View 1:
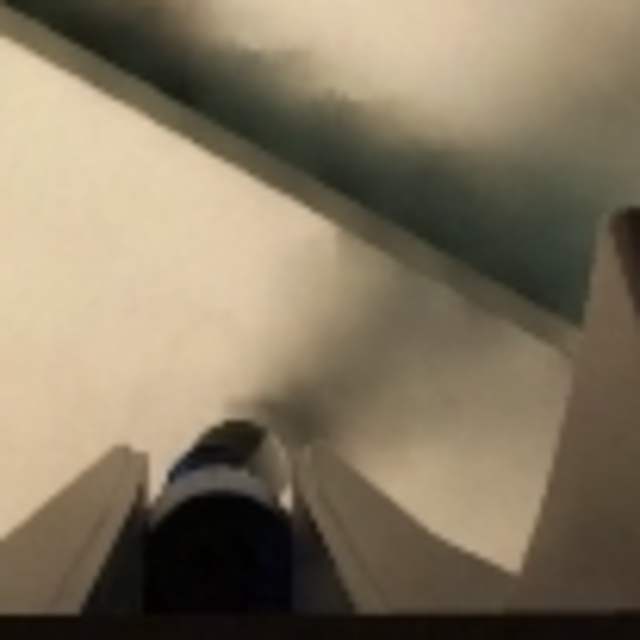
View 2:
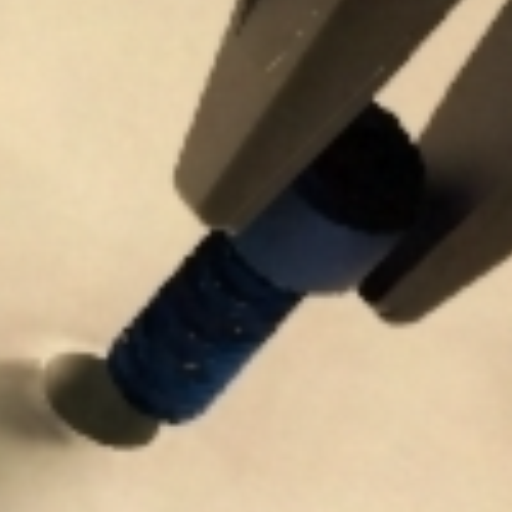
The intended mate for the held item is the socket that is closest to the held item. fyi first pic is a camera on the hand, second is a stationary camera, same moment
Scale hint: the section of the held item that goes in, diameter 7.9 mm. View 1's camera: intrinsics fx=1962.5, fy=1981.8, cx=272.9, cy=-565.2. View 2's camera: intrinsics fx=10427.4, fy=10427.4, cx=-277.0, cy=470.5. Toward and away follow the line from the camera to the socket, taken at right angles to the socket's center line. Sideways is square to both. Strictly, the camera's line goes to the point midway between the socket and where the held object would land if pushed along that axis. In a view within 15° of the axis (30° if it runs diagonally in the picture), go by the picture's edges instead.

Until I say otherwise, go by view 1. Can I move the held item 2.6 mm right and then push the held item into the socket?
No. Swing the held item's back end 10° farther from the camera, pivoting on its leading end. Then make that move, and slide it straight in.
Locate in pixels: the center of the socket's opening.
(236, 475)
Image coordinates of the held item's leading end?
(208, 494)
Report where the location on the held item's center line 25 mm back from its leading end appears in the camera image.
(218, 576)
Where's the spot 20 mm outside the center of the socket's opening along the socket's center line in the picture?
(256, 584)
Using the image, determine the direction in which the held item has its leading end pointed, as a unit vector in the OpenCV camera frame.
[-0.06, 0.28, 0.96]
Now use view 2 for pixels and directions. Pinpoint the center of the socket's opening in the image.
(100, 399)
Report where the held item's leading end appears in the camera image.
(155, 380)
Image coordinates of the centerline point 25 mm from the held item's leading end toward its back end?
(329, 180)
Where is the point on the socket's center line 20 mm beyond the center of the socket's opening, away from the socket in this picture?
(234, 201)
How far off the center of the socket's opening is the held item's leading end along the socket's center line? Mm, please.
3.3 mm
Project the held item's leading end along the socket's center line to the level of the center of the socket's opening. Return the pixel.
(134, 412)
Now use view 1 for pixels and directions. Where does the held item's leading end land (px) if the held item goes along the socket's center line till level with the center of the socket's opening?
(206, 478)
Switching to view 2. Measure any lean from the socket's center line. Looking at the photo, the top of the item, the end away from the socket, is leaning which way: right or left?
right
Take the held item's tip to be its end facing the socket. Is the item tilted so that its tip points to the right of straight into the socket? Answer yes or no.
no
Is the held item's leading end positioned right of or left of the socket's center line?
Right
